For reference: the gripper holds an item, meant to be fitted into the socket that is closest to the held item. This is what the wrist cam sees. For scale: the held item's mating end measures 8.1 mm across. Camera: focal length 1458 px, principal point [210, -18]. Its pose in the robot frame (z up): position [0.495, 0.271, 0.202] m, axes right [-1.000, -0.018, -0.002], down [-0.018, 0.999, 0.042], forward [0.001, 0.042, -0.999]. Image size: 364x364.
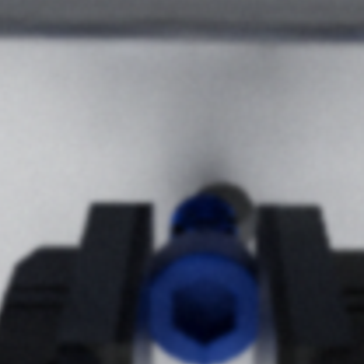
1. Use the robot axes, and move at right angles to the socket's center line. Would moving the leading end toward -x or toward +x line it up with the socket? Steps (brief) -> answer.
Move to the right ≈ 2.4 mm, along [-1.00, -0.02, 0.00]
Move toward the bottom of the picture ≈ 0.0 mm, along [-0.02, 1.00, 0.00]
x: 2.4 × -1.0 + 0.0 × -0.02 = -2.4 mm
So: -x
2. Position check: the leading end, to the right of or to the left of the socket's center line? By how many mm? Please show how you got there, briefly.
Leading end at [203, 224], socket at [222, 219]
Gap along the axis ≈ 3.1 mm
Pushed straight in, it lands at [203, 219]
Its miss has a component of 18.8 px to the left
Scale that way ≈ 7.95 px/mm
Offset = 18.8 / 7.95 = 2.4 mm
So: left, 2.4 mm
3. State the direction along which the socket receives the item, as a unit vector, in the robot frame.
[0.00, 0.00, -1.00]
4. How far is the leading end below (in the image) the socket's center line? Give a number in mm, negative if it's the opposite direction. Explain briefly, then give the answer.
Leading end at [203, 224], socket at [222, 219]
Gap along the axis ≈ 3.1 mm
Pushed straight in, it lands at [203, 219]
Its miss has a component of 0.3 px toward the bottom of the picture
Scale that way ≈ 7.89 px/mm
Offset = 0.3 / 7.89 = 0.0 mm
So: 0.0
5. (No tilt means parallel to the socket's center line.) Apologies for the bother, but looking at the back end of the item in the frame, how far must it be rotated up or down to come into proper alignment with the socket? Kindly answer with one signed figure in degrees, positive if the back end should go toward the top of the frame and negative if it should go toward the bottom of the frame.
+7°
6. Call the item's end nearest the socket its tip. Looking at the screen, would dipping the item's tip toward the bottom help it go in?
Yes
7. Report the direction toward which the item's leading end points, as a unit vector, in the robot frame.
[0.01, -0.12, -0.99]
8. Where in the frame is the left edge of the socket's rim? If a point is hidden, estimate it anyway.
[186, 219]
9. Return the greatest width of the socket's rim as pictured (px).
72 px
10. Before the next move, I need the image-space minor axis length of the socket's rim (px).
70 px
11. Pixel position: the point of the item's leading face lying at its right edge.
[236, 224]
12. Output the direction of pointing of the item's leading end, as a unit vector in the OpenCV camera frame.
[-0.01, -0.16, 0.99]
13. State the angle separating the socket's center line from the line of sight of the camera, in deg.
12 degrees
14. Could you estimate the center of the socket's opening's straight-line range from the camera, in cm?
18.6 cm
